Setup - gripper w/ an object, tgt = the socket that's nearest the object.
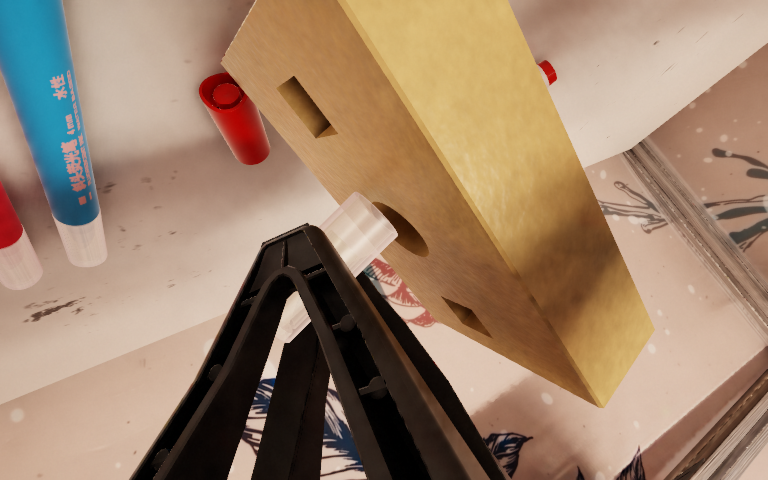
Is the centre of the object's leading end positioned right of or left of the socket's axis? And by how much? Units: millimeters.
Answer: left, 6.9 mm
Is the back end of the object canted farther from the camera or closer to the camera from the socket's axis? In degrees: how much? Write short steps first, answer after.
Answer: If it were straight, the object would be seen about 73° from end-on
It's seen about 82° from end-on
Its back end leans 82 - 73 = 9° farther from the camera, so its leading end points closer to the camera
=> farther, 9°
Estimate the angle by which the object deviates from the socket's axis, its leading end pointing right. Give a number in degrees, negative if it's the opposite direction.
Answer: 1
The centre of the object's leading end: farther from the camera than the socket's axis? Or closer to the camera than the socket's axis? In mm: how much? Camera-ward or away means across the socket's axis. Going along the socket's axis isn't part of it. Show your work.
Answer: Leading end at (376, 213), socket at (399, 230)
Gap along the axis ≈ 1.7 mm
Pushed straight in, it lands at (380, 209)
Its miss has a component of 2.5 px closer to the camera
Scale that way ≈ 1.2 px/mm
Offset = 2.5 / 1.2 = 2.1 mm
=> closer, 2.1 mm
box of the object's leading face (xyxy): [354, 191, 398, 235]
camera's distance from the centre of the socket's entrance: 10.1 cm
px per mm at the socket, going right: 4.0
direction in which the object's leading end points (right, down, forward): [0.70, -0.70, 0.10]
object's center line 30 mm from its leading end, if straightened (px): (287, 304)
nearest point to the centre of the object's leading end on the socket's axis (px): (394, 234)
